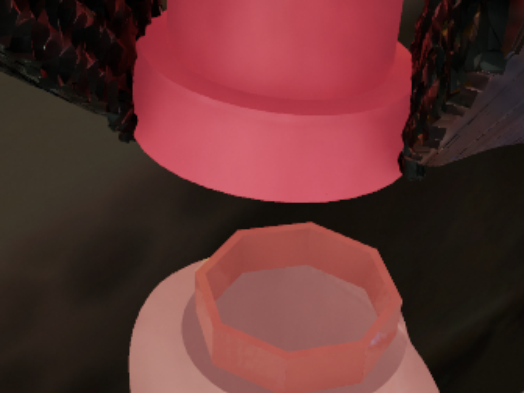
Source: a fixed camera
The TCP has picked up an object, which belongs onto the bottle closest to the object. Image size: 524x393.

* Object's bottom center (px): (276, 130)
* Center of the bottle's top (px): (299, 285)
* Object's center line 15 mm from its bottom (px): (285, 17)
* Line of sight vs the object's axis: 63°
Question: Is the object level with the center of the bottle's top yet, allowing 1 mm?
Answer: No
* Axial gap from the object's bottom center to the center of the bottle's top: 26.5 mm
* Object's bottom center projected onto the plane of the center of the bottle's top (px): (268, 281)
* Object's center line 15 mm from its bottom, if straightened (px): (281, 24)
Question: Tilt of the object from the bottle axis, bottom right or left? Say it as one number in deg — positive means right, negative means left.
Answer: -1
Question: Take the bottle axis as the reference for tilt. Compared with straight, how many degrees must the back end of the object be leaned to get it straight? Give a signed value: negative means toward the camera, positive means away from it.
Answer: -7°
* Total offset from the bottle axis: 4.6 mm
